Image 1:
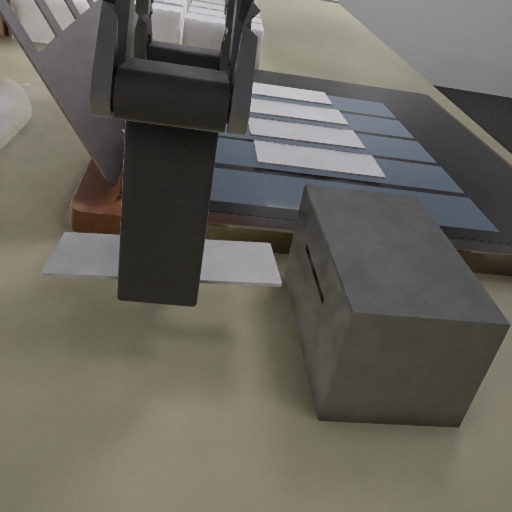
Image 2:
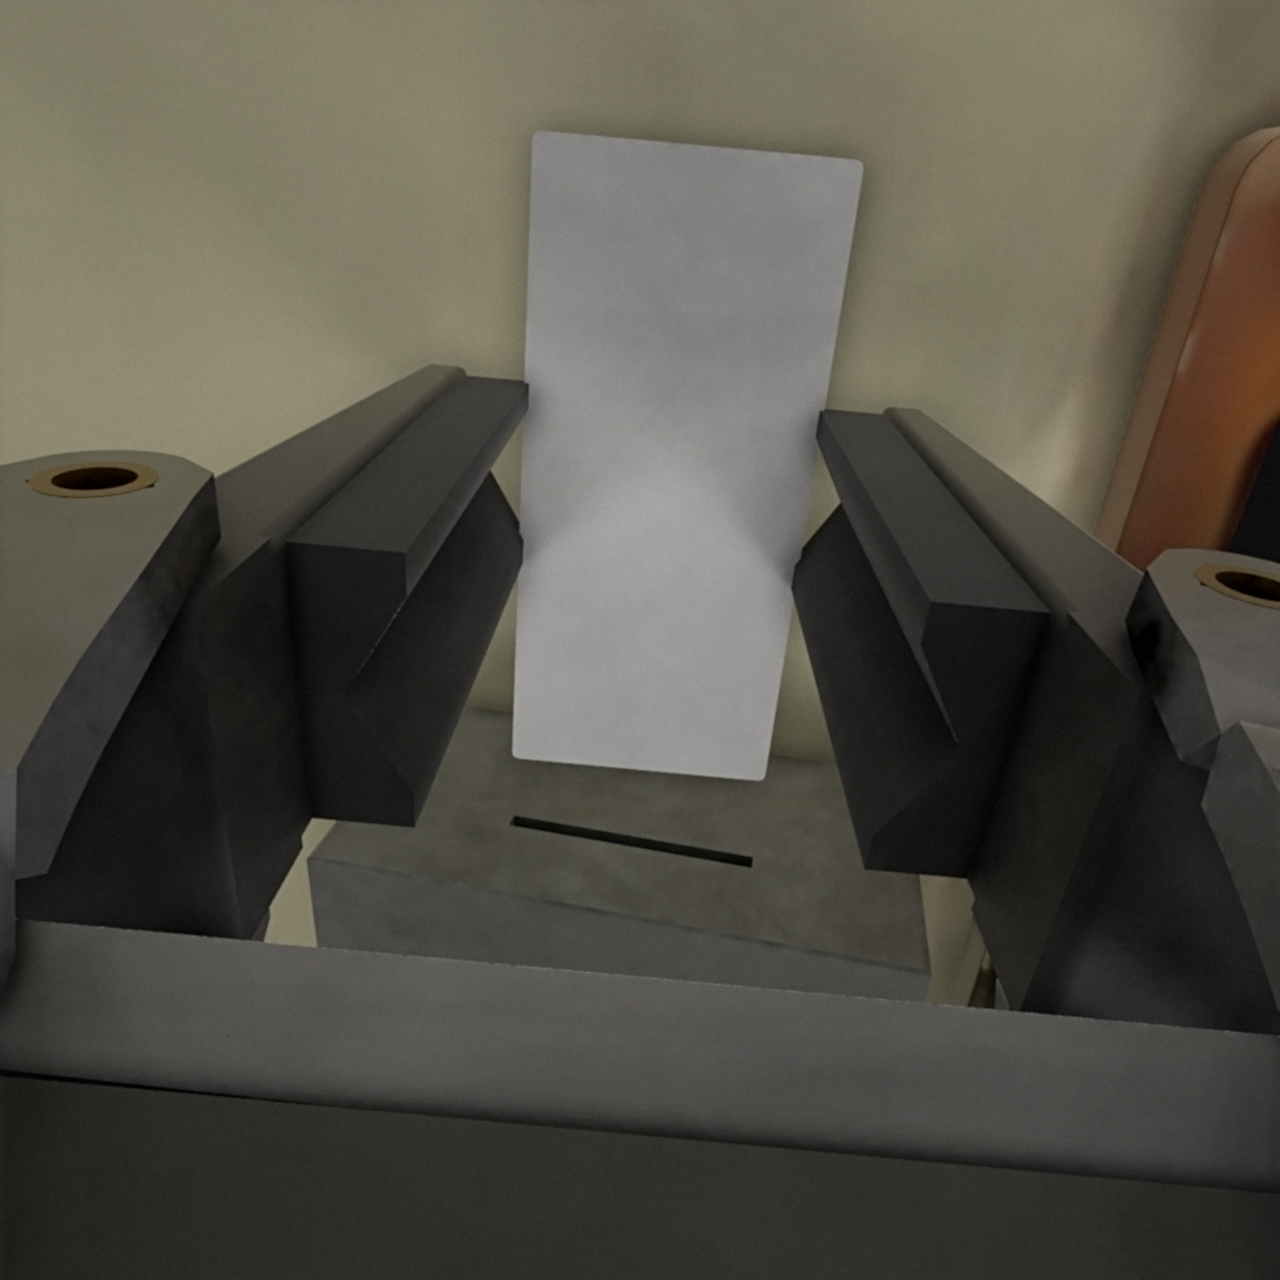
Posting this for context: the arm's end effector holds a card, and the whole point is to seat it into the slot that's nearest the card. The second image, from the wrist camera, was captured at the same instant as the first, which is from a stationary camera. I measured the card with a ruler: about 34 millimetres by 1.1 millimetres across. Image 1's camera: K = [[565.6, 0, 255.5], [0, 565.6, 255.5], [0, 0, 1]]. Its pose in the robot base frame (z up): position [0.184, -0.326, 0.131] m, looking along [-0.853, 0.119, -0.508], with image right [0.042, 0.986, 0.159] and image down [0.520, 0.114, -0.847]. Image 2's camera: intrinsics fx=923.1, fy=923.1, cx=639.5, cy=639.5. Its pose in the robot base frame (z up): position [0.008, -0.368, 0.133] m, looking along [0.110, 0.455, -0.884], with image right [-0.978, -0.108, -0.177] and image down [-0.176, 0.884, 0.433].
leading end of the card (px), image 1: (275, 263)
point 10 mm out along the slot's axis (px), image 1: (286, 269)
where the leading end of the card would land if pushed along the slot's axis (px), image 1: (314, 266)
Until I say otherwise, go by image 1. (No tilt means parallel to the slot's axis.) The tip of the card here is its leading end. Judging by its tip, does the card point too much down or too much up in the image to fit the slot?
up
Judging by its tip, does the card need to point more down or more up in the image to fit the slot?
down
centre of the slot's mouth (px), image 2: (629, 840)
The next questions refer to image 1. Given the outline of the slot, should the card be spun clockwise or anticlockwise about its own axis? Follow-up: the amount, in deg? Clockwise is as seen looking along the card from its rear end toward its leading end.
clockwise, 8 deg
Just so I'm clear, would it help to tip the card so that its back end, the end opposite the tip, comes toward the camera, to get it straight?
Yes
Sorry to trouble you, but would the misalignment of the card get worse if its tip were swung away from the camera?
No
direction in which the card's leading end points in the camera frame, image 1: [0.99, 0.05, 0.12]
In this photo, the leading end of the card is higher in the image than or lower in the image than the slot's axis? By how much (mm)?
higher, 2 mm
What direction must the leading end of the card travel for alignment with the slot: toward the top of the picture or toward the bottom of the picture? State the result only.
down
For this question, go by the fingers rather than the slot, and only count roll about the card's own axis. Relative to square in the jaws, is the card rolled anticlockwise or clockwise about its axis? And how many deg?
0 deg
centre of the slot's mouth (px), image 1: (314, 271)
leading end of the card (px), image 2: (638, 767)
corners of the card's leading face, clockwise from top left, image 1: (270, 242), (282, 283), (281, 286), (270, 245)
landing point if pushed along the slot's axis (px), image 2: (631, 849)
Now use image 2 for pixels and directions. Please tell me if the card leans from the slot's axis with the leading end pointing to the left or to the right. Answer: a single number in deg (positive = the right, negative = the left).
-1
